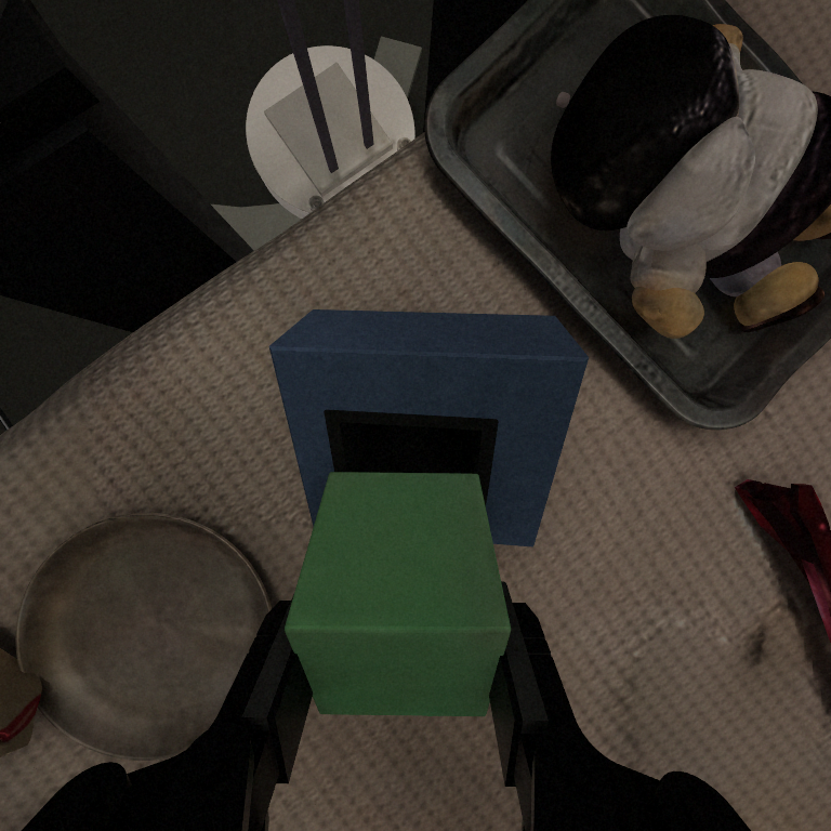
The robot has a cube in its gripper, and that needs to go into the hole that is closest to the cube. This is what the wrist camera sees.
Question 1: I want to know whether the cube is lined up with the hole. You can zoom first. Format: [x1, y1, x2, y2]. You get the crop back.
[170, 280, 610, 720]
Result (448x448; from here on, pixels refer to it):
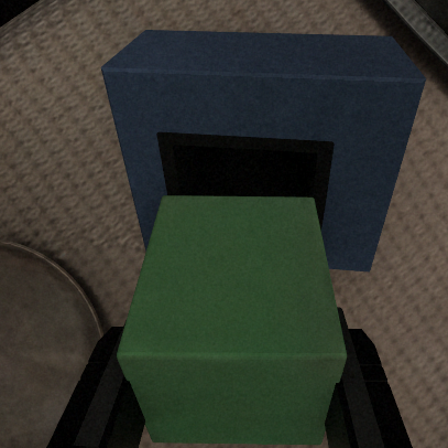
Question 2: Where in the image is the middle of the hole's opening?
(244, 202)
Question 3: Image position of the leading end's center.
(240, 246)
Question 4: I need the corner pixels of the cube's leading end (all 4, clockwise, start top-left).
(161, 194), (315, 195), (303, 288), (179, 287)
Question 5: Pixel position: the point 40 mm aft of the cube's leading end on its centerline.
(234, 365)
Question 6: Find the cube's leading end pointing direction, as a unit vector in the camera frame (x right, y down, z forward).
[0.02, -0.55, 0.84]
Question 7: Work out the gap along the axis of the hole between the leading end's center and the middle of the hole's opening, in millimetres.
15.1 mm
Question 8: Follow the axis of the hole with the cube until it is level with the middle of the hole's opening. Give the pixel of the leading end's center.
(244, 216)
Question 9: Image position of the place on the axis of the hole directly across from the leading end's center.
(240, 232)
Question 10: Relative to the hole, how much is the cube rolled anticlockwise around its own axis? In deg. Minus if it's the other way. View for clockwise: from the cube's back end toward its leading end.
0.4
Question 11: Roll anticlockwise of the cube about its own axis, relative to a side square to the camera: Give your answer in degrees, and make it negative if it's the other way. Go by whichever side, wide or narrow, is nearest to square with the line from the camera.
3.2
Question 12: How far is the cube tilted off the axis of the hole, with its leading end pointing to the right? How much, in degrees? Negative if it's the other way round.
-4.4
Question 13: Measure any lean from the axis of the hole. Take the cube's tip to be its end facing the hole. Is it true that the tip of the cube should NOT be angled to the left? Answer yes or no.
yes
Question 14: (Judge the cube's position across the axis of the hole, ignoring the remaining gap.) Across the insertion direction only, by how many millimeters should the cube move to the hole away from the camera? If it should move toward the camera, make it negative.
-7.1 mm
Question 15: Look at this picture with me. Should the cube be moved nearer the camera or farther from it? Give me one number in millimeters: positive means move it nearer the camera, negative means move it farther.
+7.1 mm
